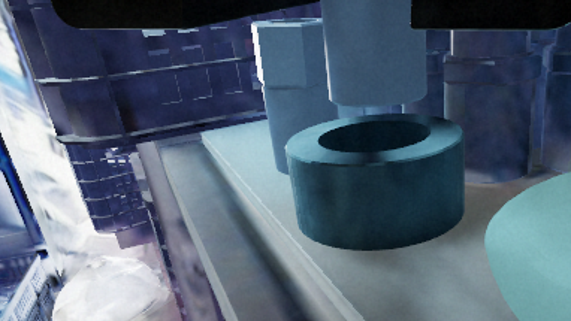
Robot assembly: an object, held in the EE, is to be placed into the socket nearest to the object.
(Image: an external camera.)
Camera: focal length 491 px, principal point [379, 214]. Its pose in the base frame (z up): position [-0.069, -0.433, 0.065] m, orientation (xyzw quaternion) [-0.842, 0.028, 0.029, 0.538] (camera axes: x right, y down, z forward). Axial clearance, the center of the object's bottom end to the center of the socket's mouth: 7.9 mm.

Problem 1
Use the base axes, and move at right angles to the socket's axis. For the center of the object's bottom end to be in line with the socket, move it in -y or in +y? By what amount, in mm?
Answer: -y, 14 mm

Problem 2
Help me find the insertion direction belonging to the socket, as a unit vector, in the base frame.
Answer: [0.00, 0.00, -1.00]

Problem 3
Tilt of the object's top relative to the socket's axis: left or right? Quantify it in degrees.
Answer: right, 1.3 degrees

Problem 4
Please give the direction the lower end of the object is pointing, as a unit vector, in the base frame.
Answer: [-0.02, -0.04, -1.00]

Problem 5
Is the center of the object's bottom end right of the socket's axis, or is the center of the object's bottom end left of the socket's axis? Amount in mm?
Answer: right, 2 mm

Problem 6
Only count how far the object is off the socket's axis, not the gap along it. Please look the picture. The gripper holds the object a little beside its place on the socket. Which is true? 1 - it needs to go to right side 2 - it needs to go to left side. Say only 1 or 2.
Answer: 2

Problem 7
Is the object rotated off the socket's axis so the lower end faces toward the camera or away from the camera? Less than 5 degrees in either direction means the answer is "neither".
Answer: neither

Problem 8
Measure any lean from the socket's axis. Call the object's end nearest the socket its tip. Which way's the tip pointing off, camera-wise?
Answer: Toward the camera.

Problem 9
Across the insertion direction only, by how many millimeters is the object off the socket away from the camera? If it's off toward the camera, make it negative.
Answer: +14 mm

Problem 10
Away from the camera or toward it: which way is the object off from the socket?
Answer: away

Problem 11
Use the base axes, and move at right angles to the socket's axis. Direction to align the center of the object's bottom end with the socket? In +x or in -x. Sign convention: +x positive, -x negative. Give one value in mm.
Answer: -2
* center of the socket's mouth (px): [374, 134]
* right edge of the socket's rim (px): [430, 130]
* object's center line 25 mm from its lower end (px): [373, 13]
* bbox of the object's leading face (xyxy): [329, 90, 426, 107]
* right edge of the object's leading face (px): [426, 95]
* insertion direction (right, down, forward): [0.08, 0.90, 0.42]
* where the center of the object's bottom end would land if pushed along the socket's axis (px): [380, 122]
